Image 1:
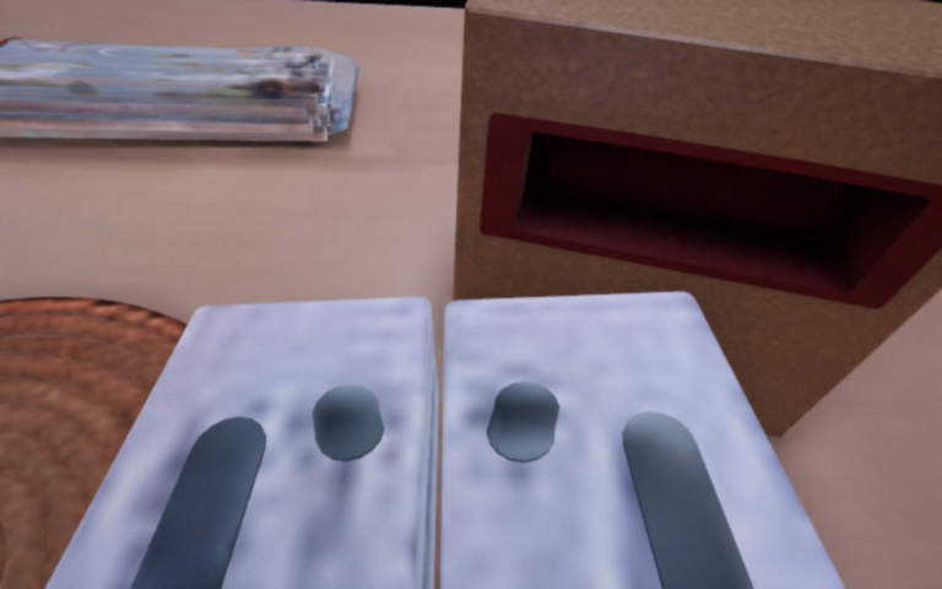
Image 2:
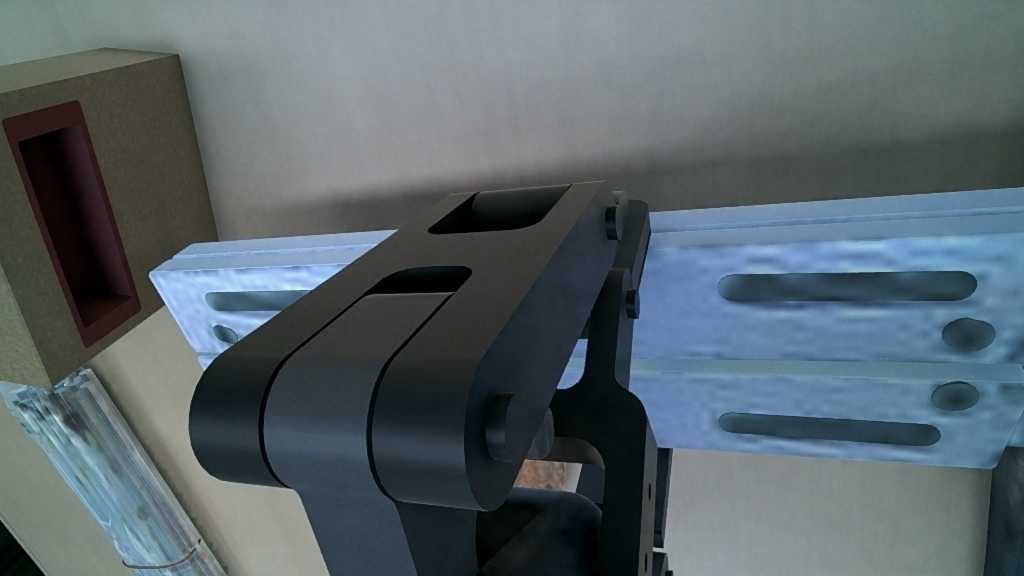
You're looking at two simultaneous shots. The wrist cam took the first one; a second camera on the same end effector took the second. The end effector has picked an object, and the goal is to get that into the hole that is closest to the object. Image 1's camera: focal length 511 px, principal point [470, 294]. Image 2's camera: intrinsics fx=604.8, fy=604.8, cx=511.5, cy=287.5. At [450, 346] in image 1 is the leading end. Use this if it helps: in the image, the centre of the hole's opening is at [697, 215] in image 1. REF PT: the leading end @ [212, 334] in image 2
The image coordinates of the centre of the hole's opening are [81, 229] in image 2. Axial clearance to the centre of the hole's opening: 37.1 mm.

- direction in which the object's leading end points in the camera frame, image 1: [-0.03, -0.67, 0.74]
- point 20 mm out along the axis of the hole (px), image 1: [706, 299]
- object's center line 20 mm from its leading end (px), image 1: [449, 487]
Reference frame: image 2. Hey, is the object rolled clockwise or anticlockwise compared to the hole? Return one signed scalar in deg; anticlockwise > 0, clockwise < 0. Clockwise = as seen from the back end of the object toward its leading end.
4
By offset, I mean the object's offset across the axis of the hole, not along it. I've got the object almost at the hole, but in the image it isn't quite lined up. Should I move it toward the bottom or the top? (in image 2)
top
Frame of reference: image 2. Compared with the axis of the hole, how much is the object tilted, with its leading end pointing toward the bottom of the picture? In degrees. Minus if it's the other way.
8
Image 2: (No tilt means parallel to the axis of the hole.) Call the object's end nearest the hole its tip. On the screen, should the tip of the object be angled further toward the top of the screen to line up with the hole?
Yes
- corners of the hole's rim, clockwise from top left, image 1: [528, 129], [935, 197], [849, 294], [513, 230]
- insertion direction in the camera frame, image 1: [0.22, -0.71, 0.66]
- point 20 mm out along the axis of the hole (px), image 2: [137, 237]
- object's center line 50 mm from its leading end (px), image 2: [335, 334]
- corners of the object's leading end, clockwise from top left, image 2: [145, 273], [191, 242], [266, 383], [232, 420]
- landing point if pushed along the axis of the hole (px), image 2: [115, 318]
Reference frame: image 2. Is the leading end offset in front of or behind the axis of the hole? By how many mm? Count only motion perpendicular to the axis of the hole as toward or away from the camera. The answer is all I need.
behind, 21.0 mm
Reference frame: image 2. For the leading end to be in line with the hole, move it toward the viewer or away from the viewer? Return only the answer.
toward
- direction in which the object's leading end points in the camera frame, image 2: [-0.94, 0.03, 0.35]
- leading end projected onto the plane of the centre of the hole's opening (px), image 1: [501, 187]
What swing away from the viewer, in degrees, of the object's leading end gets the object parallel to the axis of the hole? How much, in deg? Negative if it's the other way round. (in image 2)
-13
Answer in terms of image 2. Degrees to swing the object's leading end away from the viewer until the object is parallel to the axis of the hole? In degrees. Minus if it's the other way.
-13
